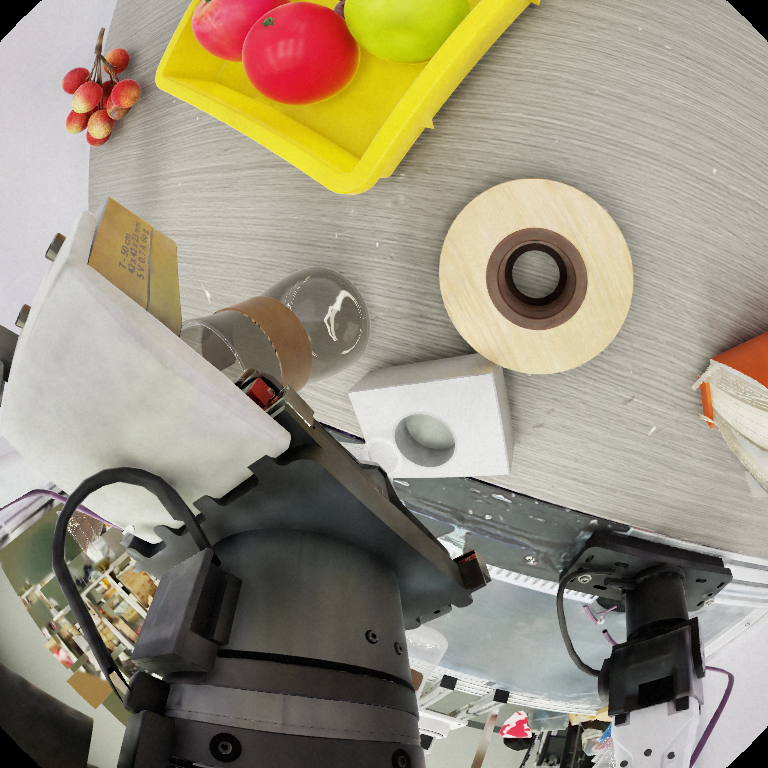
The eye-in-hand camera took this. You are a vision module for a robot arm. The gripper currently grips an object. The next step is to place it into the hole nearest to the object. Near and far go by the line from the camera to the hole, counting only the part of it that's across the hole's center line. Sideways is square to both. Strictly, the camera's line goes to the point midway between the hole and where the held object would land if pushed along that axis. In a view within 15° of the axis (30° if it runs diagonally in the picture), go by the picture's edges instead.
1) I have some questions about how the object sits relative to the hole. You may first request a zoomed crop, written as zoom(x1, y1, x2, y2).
zoom(320, 370, 540, 590)
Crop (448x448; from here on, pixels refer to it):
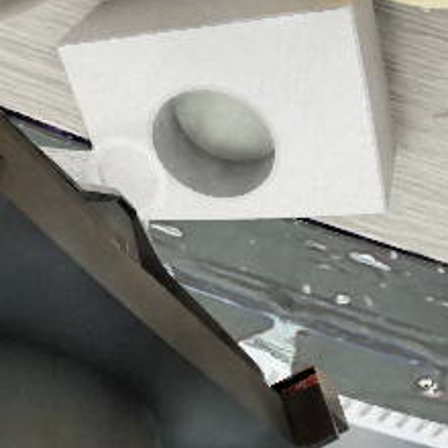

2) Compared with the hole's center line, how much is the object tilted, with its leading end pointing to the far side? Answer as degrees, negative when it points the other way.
5

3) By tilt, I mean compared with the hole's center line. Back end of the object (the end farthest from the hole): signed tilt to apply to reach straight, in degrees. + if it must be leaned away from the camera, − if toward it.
5°

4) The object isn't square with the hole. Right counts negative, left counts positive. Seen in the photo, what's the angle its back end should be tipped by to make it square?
-10°

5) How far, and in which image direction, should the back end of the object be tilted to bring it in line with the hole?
10° to the right

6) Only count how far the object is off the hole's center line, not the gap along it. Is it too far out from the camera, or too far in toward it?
Too far out from the camera, 26 mm.
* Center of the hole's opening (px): x=212, y=146
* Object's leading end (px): x=128, y=177
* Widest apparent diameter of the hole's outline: 129 px
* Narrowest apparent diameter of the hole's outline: 101 px
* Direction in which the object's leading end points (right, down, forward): [0.49, -0.26, 0.83]
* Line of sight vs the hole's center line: 38°
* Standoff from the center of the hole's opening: 8 mm
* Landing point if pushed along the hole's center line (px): x=136, y=165
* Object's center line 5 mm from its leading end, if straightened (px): x=123, y=185
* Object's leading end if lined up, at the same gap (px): x=205, y=158
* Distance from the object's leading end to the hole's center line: 33 mm
